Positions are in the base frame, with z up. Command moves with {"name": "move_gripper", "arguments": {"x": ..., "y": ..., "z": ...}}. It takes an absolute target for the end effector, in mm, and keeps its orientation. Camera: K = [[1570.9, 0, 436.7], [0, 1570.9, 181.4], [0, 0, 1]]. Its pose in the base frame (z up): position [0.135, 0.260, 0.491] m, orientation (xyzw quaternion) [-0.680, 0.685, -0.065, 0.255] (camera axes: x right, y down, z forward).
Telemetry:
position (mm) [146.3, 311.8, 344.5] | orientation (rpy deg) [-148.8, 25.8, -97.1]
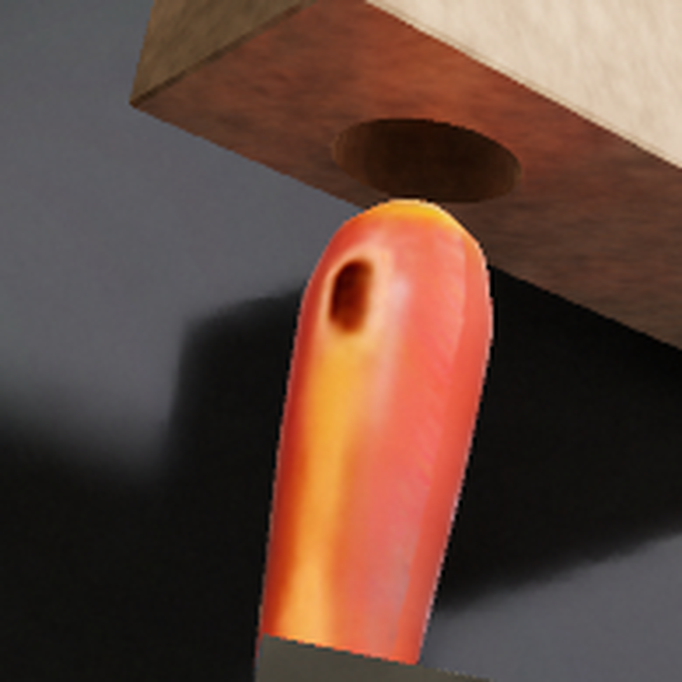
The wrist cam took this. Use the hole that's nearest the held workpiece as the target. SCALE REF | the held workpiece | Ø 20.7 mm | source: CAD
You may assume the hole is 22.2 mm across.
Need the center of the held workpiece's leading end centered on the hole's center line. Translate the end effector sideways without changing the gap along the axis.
{"name": "move_gripper", "arguments": {"x": 146.4, "y": 312.9, "z": 340.4}}
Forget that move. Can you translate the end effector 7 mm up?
{"name": "move_gripper", "arguments": {"x": 146.3, "y": 311.8, "z": 351.5}}
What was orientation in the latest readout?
[-148.8, 25.8, -97.1]
